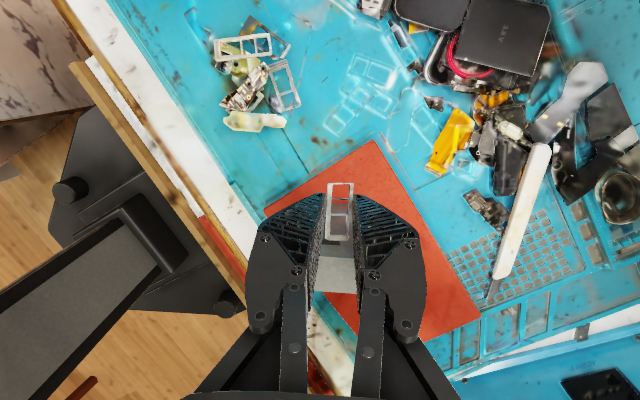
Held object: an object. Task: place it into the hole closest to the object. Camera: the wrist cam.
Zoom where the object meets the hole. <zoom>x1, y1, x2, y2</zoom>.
<zoom>290, 160, 390, 260</zoom>
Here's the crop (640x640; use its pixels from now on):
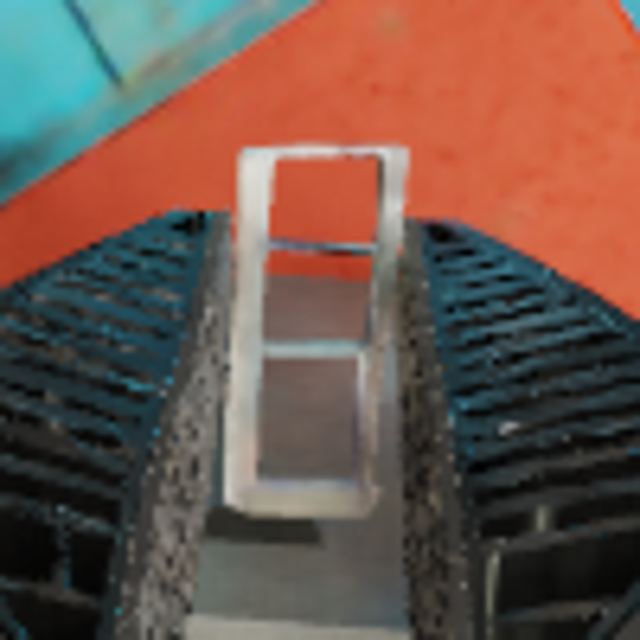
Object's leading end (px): [297, 511]
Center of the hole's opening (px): [223, 524]
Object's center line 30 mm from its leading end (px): [319, 214]
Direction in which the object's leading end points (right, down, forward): [-0.04, 0.91, 0.41]
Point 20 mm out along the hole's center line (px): [239, 326]
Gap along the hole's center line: 2.3 mm
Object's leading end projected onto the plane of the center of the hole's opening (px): [295, 534]
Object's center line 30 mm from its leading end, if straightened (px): [325, 207]
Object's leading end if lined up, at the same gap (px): [225, 502]
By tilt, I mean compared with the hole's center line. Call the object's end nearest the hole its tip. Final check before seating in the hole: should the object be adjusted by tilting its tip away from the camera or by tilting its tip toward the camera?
It should be adjusted by tilting its tip 4° toward the camera.
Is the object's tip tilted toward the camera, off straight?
No.
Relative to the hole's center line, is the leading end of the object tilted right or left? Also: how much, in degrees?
Right, 1 degree
